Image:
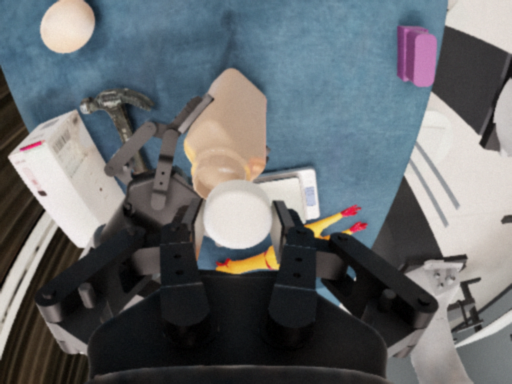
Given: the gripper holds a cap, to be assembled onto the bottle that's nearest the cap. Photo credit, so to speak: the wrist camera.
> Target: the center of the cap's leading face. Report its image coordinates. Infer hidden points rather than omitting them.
[238, 208]

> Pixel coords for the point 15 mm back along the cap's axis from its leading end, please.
[237, 222]

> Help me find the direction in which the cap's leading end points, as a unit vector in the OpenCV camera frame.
[-0.04, -0.48, 0.88]

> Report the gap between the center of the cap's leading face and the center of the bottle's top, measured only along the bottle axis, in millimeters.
15.4 mm

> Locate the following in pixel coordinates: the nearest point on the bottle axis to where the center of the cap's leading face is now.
[215, 202]

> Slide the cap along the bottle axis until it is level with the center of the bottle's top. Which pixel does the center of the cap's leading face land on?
[240, 191]

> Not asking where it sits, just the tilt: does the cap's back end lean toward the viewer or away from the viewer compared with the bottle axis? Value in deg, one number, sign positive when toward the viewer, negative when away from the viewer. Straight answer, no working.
15.6

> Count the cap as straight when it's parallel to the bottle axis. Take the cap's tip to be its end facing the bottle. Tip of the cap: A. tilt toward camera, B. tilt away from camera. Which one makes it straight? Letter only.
A

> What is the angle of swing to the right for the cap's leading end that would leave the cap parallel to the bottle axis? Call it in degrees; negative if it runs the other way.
1.5
